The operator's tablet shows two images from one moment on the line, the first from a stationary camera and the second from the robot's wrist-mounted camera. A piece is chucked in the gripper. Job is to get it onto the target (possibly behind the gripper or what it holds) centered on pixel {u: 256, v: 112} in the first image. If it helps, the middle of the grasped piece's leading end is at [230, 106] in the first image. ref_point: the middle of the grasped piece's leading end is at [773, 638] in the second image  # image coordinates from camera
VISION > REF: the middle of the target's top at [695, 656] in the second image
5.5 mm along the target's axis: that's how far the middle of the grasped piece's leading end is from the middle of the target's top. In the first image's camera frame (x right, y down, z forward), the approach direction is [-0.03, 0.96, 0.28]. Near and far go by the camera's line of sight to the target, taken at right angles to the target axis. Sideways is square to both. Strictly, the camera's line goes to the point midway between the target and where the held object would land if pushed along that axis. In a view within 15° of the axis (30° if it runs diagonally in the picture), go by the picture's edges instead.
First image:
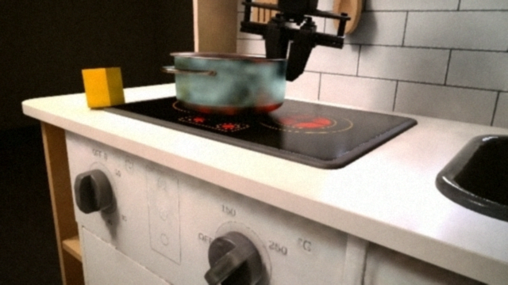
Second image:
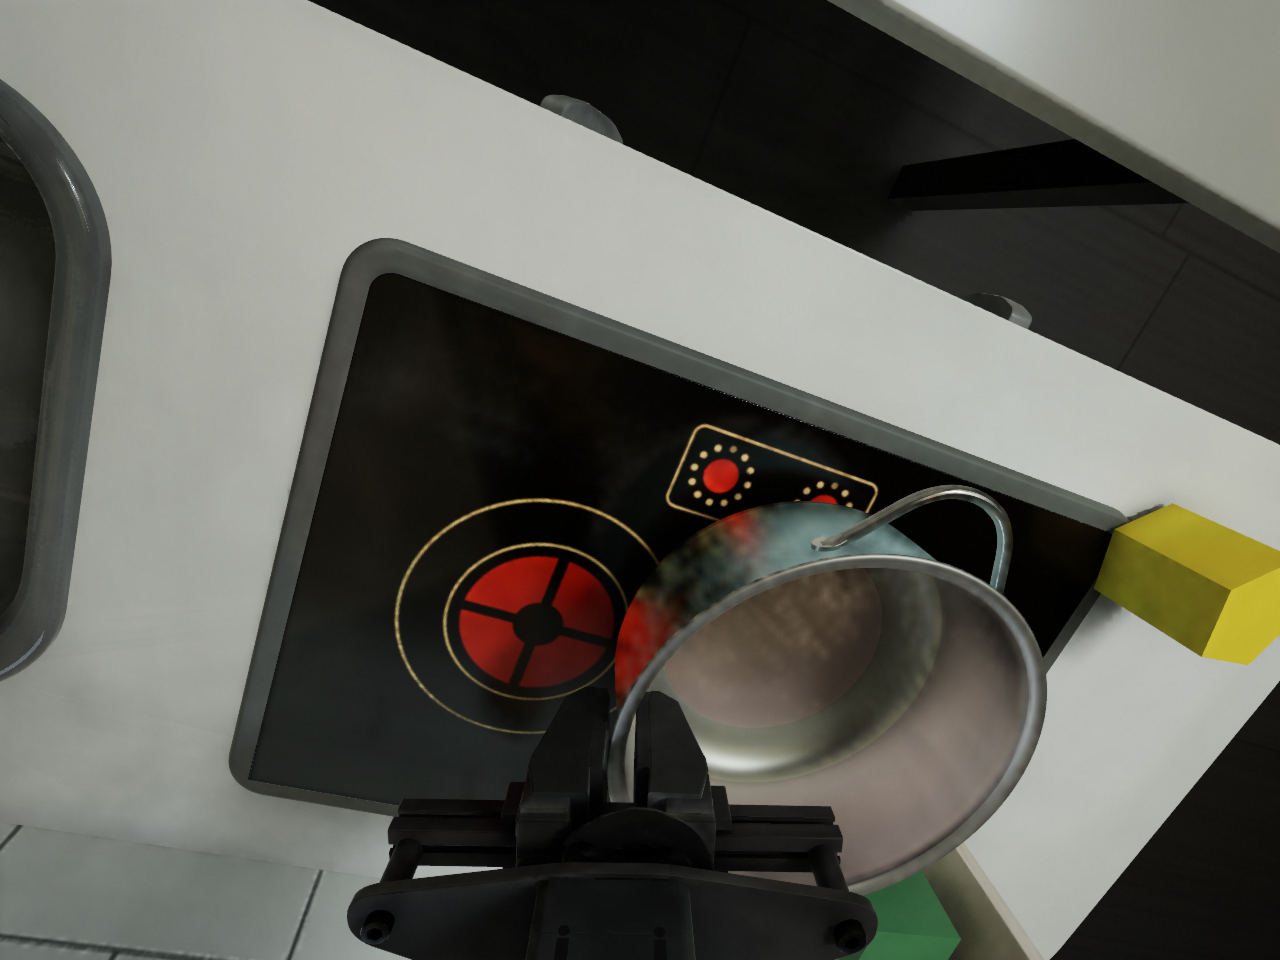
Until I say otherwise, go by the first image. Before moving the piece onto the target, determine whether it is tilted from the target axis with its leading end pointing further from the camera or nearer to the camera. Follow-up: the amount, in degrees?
1 deg nearer

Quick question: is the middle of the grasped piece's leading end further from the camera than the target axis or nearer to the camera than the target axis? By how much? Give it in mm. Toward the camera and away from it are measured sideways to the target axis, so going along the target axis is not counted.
0.7 mm nearer
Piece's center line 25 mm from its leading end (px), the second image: [797, 686]
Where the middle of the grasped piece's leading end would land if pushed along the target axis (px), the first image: [230, 112]
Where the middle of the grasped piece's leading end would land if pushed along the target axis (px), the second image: [768, 628]

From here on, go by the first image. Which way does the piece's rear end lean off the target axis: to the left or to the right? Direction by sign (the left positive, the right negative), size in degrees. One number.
-1
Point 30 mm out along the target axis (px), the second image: [715, 715]
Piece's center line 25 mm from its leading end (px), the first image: [231, 83]
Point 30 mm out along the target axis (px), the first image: [257, 84]
